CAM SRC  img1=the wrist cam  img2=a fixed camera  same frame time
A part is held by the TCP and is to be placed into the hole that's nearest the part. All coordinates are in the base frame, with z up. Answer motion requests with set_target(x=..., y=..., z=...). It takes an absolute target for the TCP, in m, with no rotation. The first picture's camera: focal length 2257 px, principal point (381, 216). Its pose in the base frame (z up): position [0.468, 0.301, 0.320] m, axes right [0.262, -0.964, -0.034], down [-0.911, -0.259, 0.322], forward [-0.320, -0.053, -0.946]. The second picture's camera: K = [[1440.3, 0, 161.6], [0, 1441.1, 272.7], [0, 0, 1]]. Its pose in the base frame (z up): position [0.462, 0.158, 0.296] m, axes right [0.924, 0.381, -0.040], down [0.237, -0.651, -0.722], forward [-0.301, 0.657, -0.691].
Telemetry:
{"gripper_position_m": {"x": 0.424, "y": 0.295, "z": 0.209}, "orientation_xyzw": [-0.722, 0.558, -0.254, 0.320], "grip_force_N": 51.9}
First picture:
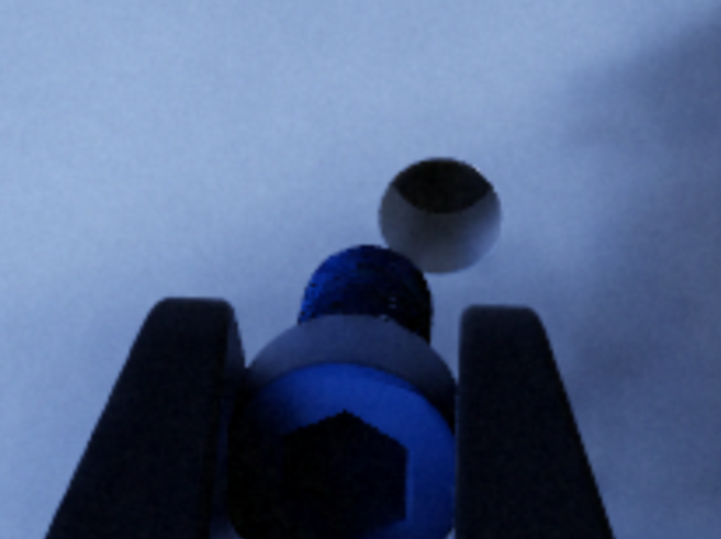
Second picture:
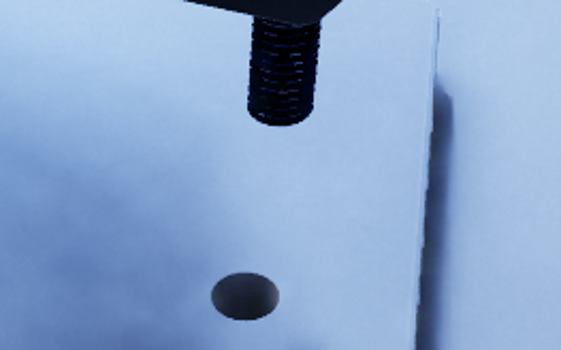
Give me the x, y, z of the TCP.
{"x": 0.424, "y": 0.295, "z": 0.209}

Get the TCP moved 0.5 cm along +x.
set_target(x=0.429, y=0.295, z=0.209)

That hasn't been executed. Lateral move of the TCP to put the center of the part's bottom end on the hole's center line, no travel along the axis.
set_target(x=0.421, y=0.290, z=0.209)
